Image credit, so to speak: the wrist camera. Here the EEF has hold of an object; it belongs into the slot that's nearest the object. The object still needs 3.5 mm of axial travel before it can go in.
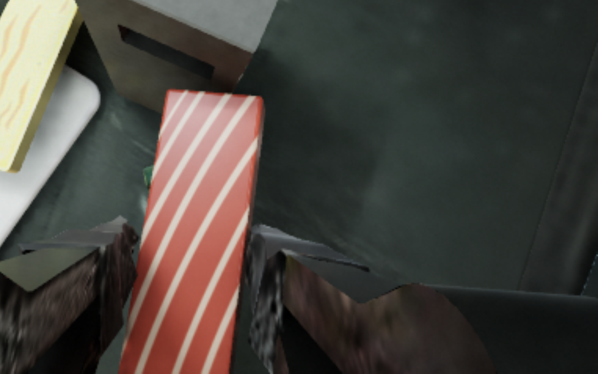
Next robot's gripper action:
Tilt the object's back end 15 degrees to the left and 3 degrees away from the viewer, pivoting on its leading end. Roll it 16 degrees clockwise, as seen from its back end. Shift the object 17 mm to the left and 5 mm toward the viewer. Then guide it straight in.
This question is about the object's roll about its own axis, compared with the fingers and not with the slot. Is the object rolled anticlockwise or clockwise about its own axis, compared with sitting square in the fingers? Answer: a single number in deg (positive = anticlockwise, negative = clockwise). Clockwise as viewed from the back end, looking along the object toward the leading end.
14
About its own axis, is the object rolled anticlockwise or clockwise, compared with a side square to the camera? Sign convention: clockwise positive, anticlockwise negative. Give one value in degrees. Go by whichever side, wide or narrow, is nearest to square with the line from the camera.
-12
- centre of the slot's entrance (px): (166, 53)
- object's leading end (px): (217, 97)
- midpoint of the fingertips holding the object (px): (191, 244)
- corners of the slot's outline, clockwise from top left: (117, 23), (215, 66), (210, 80), (122, 41)
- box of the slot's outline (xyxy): [117, 23, 215, 80]
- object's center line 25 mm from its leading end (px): (202, 193)
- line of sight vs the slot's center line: 72 degrees
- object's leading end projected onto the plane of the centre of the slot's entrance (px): (222, 86)
